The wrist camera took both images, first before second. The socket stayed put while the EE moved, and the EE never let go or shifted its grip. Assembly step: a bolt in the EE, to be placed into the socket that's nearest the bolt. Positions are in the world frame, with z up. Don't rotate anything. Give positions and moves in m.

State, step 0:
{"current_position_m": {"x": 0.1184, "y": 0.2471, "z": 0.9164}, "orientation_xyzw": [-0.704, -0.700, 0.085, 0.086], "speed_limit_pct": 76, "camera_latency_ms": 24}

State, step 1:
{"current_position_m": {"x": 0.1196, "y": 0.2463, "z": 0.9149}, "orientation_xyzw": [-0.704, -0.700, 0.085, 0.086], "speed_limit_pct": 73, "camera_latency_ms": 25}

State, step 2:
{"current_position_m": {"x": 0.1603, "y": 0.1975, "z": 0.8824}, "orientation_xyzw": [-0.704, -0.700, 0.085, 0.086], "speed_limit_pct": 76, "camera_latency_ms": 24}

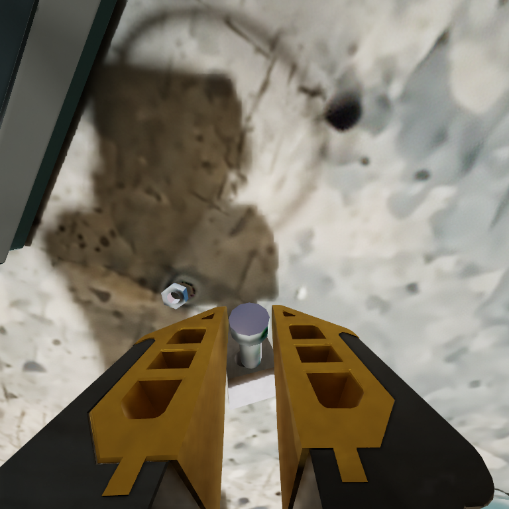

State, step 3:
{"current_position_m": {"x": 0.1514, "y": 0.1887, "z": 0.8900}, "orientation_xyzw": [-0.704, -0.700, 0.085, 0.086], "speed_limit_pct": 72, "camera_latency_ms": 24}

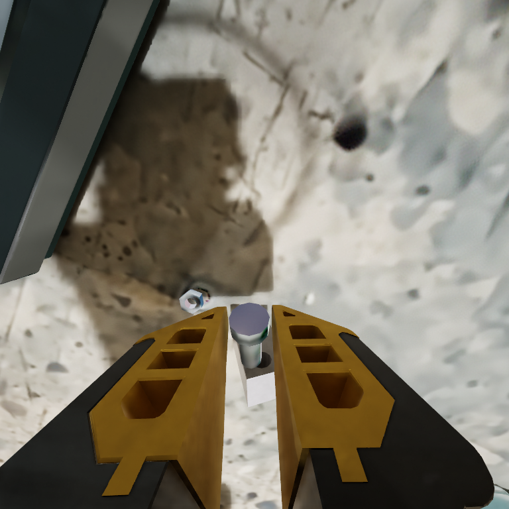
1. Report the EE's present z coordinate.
0.8900
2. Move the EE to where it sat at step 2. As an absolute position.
{"x": 0.1603, "y": 0.1975, "z": 0.8824}
